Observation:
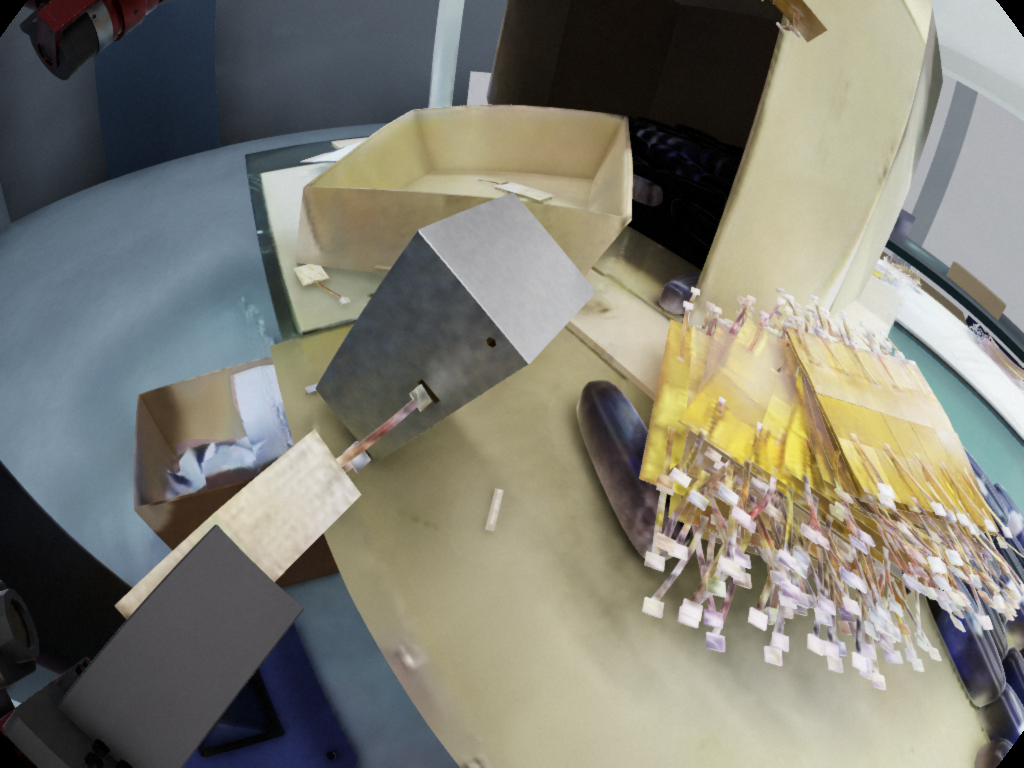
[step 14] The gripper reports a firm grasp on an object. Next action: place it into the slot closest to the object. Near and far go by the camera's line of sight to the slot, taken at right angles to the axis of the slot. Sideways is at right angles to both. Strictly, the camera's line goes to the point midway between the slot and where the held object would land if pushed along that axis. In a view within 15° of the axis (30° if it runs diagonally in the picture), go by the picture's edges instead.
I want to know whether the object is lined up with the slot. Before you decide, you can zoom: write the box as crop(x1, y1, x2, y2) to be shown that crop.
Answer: crop(360, 360, 470, 470)
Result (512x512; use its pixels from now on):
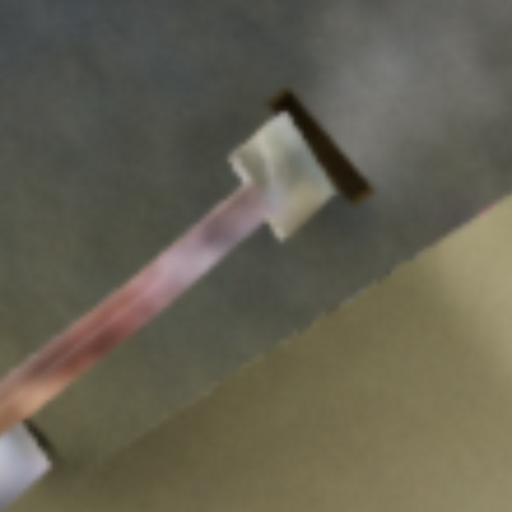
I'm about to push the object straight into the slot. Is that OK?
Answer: Not yet. Swing the object's back end 5° to the far side, pivoting on its leading end. Twist it 14° counterclockwise, as seen from its back end. Then guide it straight in.
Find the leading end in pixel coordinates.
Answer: (308, 153)
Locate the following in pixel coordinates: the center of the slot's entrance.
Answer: (320, 146)
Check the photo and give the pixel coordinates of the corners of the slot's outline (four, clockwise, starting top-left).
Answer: (271, 107), (289, 90), (371, 187), (351, 201)
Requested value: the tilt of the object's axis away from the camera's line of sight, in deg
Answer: 51
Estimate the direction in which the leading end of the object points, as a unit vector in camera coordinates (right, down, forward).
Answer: [0.46, -0.48, 0.75]
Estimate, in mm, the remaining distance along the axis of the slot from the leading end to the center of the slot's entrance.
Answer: 1.1 mm
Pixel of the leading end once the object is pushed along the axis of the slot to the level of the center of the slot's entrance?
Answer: (317, 145)
